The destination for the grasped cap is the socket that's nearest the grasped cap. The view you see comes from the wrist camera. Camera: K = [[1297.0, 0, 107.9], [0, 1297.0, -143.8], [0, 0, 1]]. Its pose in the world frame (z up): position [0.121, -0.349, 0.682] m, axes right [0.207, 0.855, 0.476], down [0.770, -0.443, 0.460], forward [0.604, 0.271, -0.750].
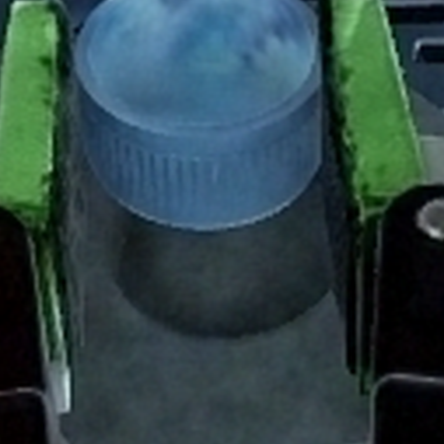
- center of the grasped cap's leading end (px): (204, 145)
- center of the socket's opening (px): (227, 221)
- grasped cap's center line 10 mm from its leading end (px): (202, 86)
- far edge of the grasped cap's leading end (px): (182, 68)
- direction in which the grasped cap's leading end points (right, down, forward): [0.07, 0.84, 0.54]
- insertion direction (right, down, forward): [0.22, 0.76, 0.61]
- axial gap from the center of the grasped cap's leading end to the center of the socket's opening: 20 mm
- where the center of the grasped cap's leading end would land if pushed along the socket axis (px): (229, 236)
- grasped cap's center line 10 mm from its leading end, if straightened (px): (190, 93)

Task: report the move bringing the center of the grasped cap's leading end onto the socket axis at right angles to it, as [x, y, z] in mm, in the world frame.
[0.0, 1.1, -2.2]

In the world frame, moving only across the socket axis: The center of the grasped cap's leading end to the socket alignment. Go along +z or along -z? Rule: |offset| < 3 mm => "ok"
ok

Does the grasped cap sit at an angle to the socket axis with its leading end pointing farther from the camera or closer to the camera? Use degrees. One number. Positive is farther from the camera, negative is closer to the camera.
-5

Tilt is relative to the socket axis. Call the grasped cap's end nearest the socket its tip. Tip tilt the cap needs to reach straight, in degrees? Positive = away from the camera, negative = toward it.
+5°

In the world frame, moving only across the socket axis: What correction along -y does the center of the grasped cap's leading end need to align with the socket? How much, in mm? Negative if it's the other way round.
-1

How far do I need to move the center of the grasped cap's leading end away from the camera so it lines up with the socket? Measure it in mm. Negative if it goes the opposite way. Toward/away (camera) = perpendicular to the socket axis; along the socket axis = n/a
2

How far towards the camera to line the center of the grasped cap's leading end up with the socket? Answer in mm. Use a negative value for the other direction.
-2

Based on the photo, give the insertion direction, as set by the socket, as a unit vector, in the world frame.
[1.00, 0.01, 0.00]
